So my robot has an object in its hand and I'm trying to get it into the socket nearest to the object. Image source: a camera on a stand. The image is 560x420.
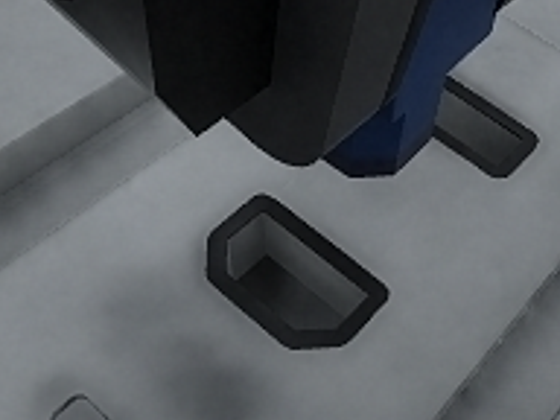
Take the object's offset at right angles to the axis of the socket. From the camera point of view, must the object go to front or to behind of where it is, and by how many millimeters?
To behind, 1.7 mm
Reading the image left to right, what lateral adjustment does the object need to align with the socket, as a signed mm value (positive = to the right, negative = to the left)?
-3.3 mm
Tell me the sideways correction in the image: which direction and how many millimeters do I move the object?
Left, 3.3 mm
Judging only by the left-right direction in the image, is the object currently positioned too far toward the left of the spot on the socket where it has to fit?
No
